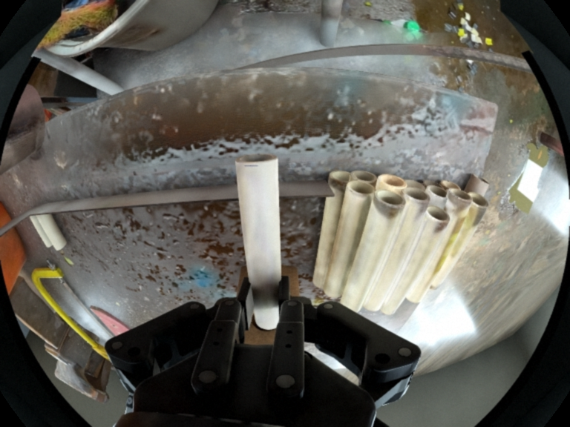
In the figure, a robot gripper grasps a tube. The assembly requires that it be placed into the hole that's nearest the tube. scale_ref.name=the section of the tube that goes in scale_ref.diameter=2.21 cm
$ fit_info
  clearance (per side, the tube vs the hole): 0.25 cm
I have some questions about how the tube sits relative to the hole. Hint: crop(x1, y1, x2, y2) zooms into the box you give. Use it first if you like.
crop(190, 230, 330, 370)
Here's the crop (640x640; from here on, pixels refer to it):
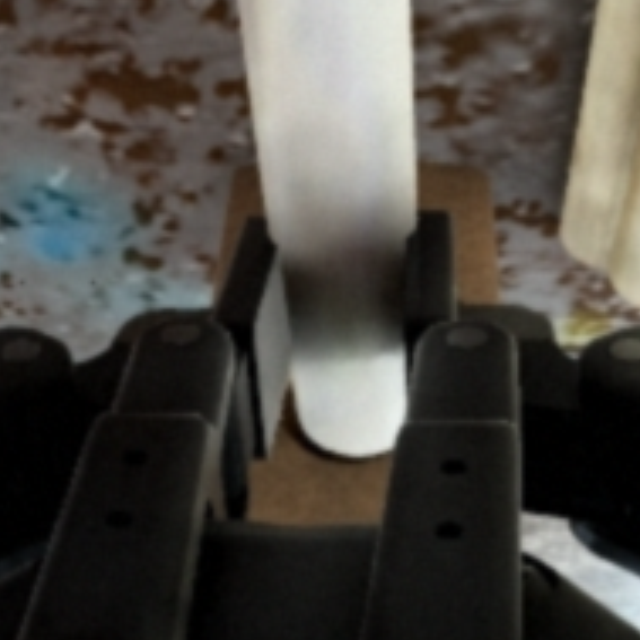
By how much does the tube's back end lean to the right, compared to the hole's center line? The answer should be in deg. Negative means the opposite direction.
0
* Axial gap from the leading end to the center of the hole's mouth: 7.8 mm
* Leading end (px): (360, 408)
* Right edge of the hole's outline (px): (422, 387)
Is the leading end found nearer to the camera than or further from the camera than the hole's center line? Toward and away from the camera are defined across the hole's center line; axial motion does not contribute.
Nearer
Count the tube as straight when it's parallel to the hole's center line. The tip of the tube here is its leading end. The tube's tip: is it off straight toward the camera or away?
Toward, by 21°.
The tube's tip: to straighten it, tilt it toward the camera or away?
Away, by 21°.
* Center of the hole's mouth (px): (348, 394)
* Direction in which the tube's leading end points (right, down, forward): [0.02, 0.90, 0.43]
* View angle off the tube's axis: 38 degrees
